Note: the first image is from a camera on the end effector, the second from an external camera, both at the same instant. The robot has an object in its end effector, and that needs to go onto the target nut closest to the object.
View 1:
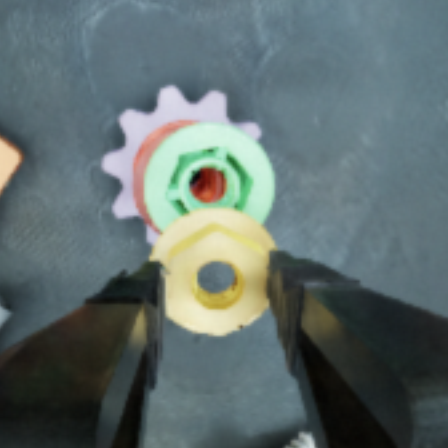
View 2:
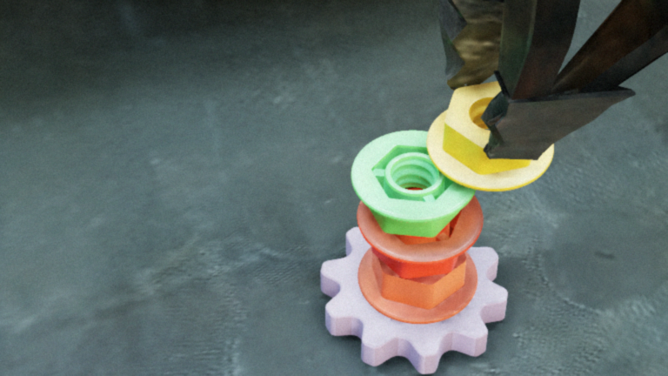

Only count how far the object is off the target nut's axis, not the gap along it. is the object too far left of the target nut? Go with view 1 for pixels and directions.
no

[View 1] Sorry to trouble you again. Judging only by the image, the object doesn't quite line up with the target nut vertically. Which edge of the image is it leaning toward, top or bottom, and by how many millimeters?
Bottom, 21.2 mm

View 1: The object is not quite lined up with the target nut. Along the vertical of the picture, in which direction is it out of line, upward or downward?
Downward
